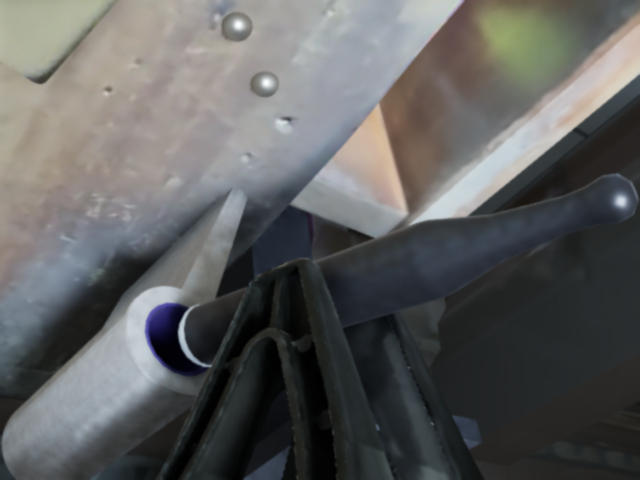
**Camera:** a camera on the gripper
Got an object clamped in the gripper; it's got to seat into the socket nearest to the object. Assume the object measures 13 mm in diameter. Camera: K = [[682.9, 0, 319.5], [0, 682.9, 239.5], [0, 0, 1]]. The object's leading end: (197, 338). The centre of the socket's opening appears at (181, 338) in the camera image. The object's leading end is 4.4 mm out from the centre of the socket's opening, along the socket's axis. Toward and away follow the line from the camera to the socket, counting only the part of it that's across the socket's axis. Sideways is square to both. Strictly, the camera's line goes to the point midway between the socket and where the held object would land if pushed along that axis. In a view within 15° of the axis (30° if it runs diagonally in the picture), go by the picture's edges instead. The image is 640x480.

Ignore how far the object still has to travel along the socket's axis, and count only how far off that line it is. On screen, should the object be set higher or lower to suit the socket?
higher
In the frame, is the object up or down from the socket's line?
It's down from the line in the frame.
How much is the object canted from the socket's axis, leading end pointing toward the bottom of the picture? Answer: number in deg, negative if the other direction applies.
-14
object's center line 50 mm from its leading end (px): (393, 272)
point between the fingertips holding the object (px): (325, 288)
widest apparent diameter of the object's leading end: 58 px
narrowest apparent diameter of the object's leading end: 43 px
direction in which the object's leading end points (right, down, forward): [-0.75, 0.30, 0.58]
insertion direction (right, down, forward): [-0.65, 0.53, 0.54]
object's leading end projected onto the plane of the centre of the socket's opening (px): (185, 347)
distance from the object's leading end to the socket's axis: 2.2 mm
